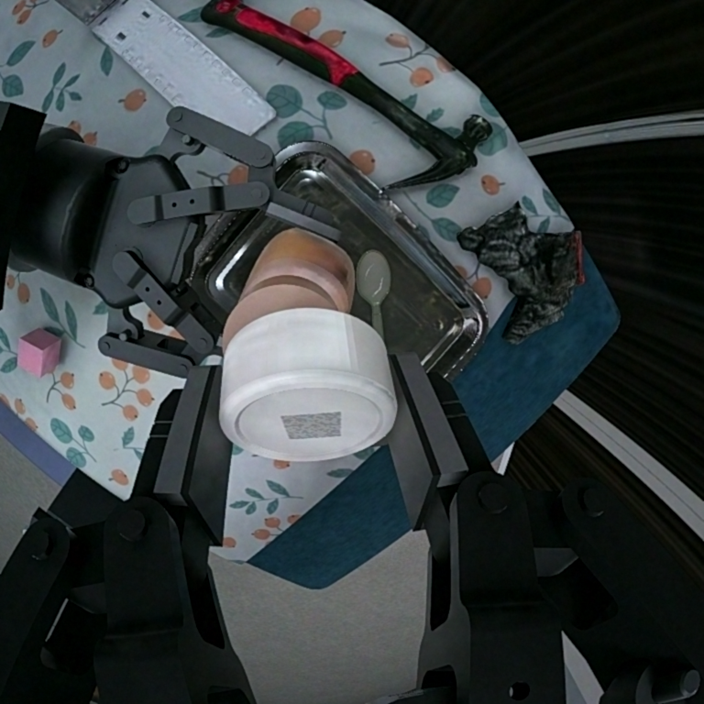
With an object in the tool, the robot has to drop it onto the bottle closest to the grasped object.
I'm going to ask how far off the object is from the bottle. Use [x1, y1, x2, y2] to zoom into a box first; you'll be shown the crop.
[160, 210, 430, 480]
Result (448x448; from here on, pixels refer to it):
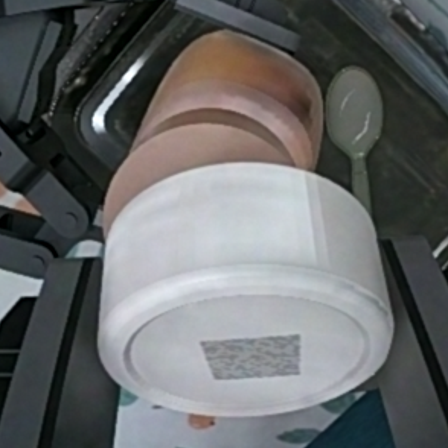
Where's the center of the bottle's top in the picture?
(207, 229)
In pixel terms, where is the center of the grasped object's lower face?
(241, 259)
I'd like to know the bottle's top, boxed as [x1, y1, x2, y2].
[102, 125, 312, 323]
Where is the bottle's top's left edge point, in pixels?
(101, 224)
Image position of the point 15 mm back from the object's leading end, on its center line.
(246, 344)
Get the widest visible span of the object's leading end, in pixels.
270 px
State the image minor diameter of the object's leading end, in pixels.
166 px
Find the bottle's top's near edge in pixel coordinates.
(212, 122)
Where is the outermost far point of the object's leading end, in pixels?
(232, 328)
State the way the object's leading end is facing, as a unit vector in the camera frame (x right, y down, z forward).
[-0.12, -0.77, 0.63]
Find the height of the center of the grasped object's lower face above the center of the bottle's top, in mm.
12.7 mm
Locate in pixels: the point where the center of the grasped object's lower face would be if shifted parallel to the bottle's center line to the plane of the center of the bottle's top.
(240, 230)
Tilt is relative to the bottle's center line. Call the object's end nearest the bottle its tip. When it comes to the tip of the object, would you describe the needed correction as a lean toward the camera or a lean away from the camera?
Away
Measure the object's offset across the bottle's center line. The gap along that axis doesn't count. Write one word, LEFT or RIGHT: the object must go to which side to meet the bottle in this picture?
LEFT
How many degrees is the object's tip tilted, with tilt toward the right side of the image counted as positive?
-3°
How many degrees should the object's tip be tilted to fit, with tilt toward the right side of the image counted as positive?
3°
